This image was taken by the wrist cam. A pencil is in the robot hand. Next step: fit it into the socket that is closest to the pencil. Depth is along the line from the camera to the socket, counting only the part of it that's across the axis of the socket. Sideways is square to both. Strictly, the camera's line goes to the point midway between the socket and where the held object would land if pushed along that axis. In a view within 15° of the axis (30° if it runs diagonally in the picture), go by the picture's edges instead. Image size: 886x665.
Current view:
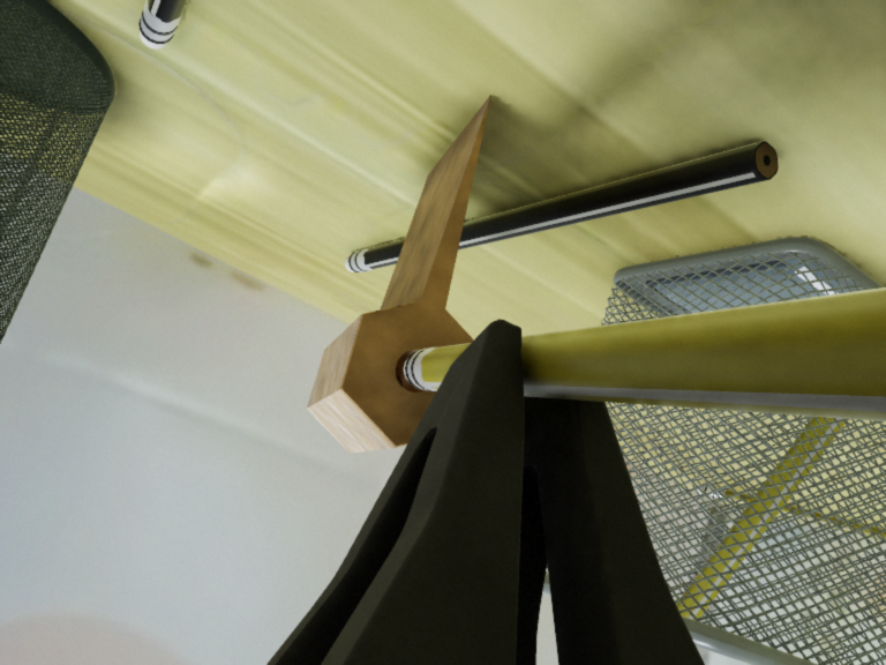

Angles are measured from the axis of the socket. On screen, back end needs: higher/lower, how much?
Higher, 5°
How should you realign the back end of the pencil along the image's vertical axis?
Tilt it up
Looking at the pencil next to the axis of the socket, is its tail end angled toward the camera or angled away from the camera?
toward
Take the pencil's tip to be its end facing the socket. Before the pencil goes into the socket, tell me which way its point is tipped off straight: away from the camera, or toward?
Away
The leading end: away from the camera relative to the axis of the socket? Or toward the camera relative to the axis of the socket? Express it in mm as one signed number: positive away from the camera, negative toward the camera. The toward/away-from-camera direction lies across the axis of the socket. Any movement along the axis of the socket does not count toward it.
0.0
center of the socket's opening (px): (416, 371)
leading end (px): (419, 369)
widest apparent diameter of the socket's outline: 44 px
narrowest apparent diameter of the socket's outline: 42 px
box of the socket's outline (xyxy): [395, 349, 437, 392]
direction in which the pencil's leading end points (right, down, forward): [-0.25, 0.05, 0.97]
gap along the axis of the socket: 2.1 mm
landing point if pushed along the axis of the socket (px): (416, 370)
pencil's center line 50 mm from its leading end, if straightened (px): (510, 327)
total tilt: 7 degrees
